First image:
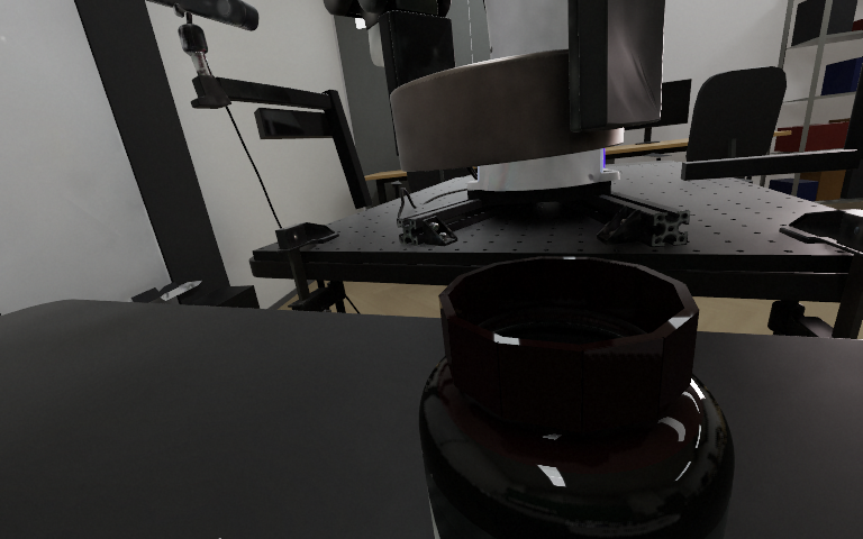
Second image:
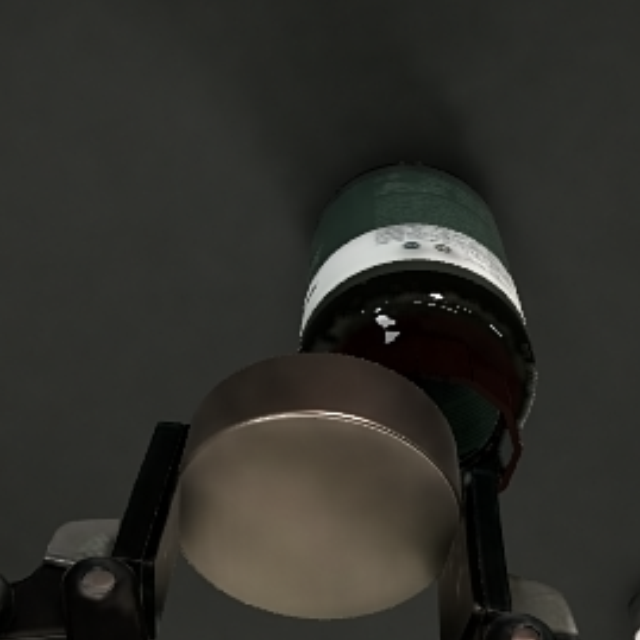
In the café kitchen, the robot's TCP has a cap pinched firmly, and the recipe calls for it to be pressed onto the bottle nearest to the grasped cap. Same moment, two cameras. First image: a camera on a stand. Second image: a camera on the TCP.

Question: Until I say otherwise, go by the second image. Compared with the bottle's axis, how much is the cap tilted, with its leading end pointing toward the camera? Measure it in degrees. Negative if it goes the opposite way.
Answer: 1
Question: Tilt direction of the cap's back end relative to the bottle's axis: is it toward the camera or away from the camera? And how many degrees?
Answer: 1° away
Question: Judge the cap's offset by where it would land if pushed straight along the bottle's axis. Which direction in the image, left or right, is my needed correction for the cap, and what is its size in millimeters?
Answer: Right, 21.8 mm
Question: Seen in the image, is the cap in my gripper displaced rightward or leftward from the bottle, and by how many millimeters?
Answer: Leftward, 21.8 mm
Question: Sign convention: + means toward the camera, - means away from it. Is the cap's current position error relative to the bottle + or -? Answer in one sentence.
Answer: The error is +.
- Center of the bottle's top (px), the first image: x=555, y=289
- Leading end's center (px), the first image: x=505, y=156
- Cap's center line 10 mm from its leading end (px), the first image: x=502, y=115
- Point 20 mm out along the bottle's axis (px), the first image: x=553, y=191
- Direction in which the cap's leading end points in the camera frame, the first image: [0.13, 0.94, 0.31]
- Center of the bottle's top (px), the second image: x=421, y=454
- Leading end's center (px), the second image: x=320, y=464
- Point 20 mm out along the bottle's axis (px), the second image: x=424, y=513
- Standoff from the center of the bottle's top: 26.3 mm
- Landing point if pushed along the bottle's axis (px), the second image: x=326, y=387
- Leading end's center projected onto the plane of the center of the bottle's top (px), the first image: x=510, y=253
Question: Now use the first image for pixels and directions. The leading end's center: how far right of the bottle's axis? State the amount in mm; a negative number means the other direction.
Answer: -10.0
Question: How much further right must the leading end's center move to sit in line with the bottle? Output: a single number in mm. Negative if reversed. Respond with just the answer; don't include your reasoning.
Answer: 10.0
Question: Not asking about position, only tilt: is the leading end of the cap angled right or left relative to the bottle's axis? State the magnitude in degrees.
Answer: 1° right
